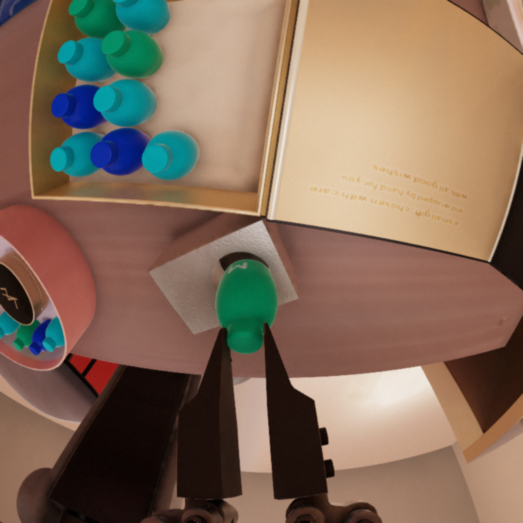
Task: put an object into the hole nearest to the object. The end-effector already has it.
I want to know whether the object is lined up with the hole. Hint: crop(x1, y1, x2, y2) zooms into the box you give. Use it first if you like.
crop(150, 200, 320, 370)
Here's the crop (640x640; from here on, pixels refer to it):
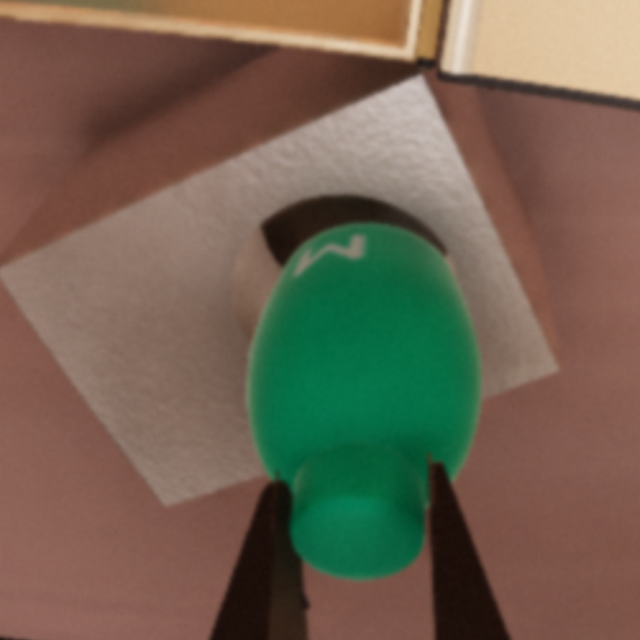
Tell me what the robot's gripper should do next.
Tilt the object's tail end 5.2 deg closer to the camera, pivoting on its leading end. Move the object 3.0 mm left and 2.6 mm farther from the camera. Then slide it straight in.
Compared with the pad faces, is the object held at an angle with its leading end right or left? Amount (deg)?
right, 2.5 deg
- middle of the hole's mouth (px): (345, 299)
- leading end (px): (368, 294)
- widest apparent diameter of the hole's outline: 229 px
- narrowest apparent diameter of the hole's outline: 197 px
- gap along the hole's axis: 2.3 mm
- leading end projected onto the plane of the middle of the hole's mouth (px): (369, 285)
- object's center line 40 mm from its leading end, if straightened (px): (346, 508)
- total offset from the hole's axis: 3.9 mm
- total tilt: 5.6 deg
